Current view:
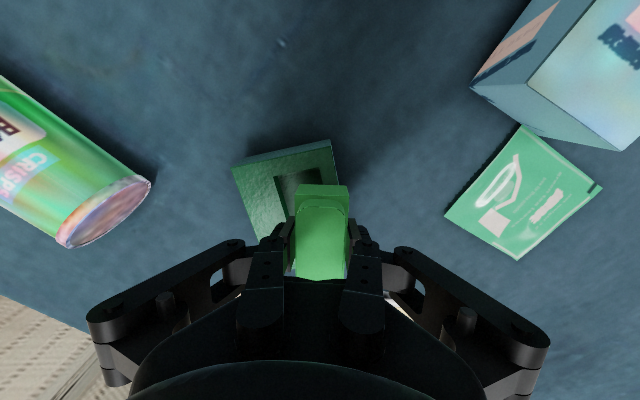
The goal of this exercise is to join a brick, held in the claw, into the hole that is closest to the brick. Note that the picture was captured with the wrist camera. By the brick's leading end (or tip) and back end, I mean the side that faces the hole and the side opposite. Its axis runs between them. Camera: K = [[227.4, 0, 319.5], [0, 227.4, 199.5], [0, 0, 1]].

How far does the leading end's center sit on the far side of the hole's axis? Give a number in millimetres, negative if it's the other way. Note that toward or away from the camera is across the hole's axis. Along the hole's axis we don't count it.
2
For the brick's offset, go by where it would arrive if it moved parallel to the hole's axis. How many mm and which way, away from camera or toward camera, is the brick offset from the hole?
2 mm away from the camera.
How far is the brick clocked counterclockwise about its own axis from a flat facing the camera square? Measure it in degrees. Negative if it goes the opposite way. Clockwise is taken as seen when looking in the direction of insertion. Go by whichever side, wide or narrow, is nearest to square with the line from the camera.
2
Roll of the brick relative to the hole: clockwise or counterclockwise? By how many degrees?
clockwise, 14°
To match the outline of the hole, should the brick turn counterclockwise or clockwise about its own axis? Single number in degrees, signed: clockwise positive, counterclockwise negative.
-14
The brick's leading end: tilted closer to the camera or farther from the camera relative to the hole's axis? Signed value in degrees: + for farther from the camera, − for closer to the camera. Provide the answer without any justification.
4
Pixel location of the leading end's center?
(321, 227)
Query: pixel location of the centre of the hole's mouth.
(306, 212)
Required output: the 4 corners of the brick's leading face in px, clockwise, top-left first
(299, 183), (346, 185), (341, 266), (299, 264)
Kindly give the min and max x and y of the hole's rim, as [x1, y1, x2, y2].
[272, 166, 336, 250]
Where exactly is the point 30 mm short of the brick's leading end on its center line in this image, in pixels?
(320, 250)
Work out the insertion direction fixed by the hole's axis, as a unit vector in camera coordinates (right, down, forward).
[0.02, -0.39, 0.92]
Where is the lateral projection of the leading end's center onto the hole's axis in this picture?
(304, 223)
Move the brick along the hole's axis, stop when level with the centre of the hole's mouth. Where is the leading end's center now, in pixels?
(322, 215)
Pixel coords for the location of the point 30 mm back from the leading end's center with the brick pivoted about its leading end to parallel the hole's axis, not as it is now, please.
(320, 253)
